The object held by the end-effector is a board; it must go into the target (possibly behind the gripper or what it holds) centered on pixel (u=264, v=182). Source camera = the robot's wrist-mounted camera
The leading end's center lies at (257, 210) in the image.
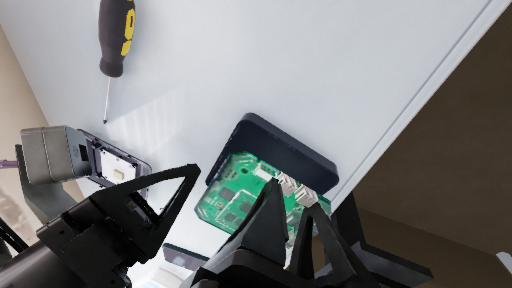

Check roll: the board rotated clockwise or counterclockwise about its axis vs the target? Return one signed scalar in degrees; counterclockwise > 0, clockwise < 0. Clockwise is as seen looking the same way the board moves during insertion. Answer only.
-1
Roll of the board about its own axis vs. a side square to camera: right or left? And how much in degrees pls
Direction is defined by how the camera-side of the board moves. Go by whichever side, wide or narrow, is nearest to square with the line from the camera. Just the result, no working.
Right, 24 degrees
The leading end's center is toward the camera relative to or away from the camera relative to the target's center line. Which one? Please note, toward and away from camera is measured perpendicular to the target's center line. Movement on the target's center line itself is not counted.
Away
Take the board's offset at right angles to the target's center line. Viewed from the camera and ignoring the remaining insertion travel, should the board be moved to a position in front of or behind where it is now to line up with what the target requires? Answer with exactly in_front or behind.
in_front
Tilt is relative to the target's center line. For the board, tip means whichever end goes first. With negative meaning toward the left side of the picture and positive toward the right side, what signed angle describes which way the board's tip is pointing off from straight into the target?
-4°
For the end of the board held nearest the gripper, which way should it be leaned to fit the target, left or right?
left
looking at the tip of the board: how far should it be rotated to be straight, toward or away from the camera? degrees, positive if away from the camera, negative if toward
-3°
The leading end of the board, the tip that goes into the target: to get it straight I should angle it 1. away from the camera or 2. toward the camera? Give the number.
2
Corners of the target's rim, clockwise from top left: (242, 117), (342, 179), (278, 227), (203, 184)
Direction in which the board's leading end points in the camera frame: [0.15, -0.50, 0.85]
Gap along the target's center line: 30.3 mm
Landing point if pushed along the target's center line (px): (263, 187)
